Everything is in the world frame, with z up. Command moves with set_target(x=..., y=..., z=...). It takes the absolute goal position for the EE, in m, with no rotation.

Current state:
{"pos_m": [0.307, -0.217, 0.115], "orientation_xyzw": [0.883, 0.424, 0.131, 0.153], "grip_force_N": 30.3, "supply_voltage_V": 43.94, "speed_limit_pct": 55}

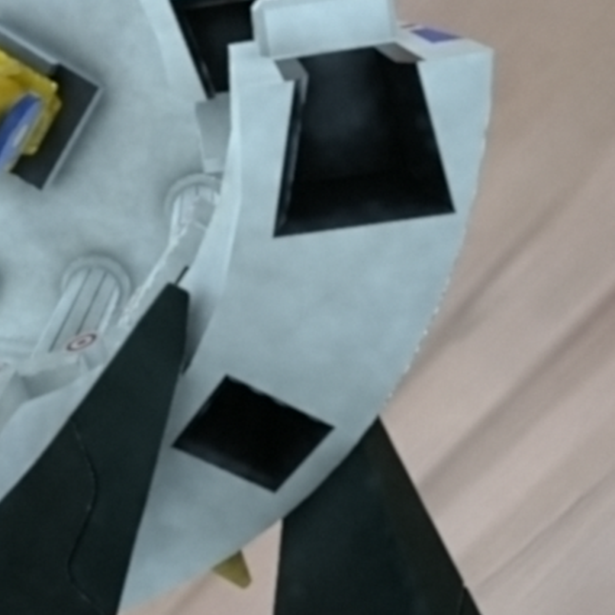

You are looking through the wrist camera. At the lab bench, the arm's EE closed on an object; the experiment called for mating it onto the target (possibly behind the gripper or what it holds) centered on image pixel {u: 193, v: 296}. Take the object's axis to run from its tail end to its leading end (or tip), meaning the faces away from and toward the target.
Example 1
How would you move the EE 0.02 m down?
set_target(x=0.307, y=-0.217, z=0.095)
